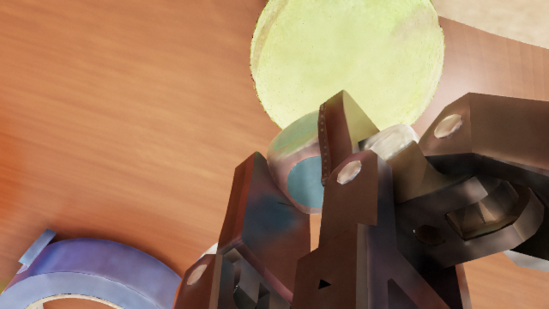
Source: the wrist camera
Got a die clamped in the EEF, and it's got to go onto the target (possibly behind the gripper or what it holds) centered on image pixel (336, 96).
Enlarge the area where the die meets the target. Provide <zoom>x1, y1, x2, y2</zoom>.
<zoom>230, 20, 440, 230</zoom>
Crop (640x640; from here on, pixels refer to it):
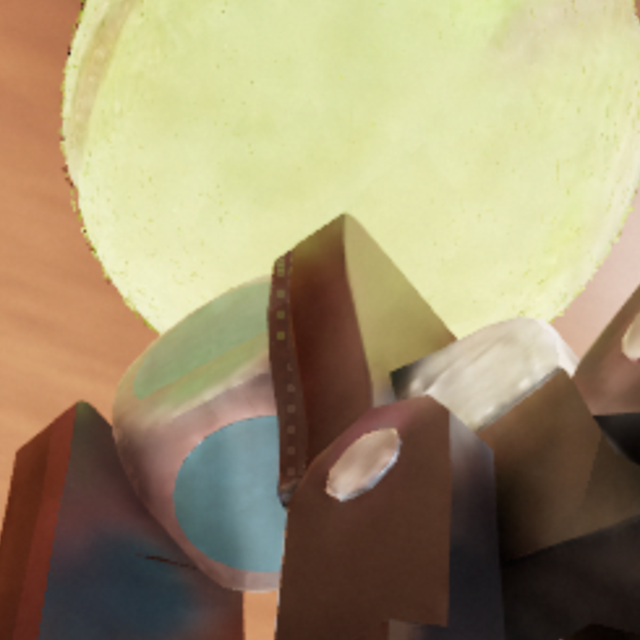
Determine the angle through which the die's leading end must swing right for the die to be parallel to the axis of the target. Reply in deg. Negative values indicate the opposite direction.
4
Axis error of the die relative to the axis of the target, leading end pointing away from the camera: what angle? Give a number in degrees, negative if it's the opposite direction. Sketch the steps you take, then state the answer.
If it were straight, the die would be seen about 30° from end-on
It's seen about 26° from end-on
Its rear end leans 30 - 26 = 4° toward the camera, so its leading end points away from the camera
Final answer: 4
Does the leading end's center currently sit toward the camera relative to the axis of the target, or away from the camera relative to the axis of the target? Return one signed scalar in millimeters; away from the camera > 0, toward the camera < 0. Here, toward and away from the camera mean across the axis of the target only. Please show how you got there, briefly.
Leading end at (277,371), target at (323,234)
Gap along the axis ≈ 23.9 mm
Pushed straight on, it lands at (304,250)
Its miss has a component of 19.0 px away from the camera
Scale that way ≈ 9.3 px/mm
Offset = 19.0 / 9.3 = 2.0 mm
Final answer: 2.0
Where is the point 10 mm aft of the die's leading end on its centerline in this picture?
(273,424)
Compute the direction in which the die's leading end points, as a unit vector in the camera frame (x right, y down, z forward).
[0.10, -0.45, 0.89]
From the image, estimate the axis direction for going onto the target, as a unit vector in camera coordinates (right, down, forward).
[0.17, -0.51, 0.84]
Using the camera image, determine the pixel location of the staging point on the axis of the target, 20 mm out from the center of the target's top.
(302,333)
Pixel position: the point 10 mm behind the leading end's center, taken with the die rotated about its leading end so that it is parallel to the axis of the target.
(263,431)
